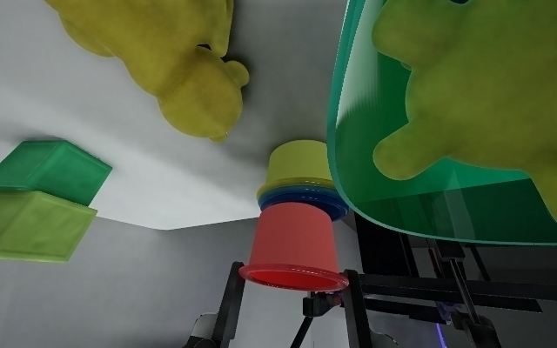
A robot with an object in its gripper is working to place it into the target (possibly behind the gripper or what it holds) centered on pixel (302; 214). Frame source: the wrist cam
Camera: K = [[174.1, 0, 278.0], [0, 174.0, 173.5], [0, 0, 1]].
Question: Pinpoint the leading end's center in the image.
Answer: (294, 218)
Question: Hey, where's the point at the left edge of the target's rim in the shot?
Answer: (266, 212)
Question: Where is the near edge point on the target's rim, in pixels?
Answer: (303, 200)
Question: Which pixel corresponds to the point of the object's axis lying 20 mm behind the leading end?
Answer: (293, 244)
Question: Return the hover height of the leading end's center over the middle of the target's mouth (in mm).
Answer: 7
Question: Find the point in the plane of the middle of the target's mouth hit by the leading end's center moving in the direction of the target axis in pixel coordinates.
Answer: (294, 210)
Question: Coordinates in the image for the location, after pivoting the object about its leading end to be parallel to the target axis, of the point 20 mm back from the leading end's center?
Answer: (294, 245)
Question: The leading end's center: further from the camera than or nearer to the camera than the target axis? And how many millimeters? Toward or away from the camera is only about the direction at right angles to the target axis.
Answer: Unclear from this view: somewhere between 10 mm nearer and 2 mm further. I'd look again from closer, or from another side.
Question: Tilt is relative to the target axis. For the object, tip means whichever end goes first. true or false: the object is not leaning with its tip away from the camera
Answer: false
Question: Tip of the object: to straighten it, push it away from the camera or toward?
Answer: Toward
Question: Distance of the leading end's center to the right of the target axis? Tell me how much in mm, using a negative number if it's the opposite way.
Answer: -7
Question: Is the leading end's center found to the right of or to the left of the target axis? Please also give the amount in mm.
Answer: 7 mm left
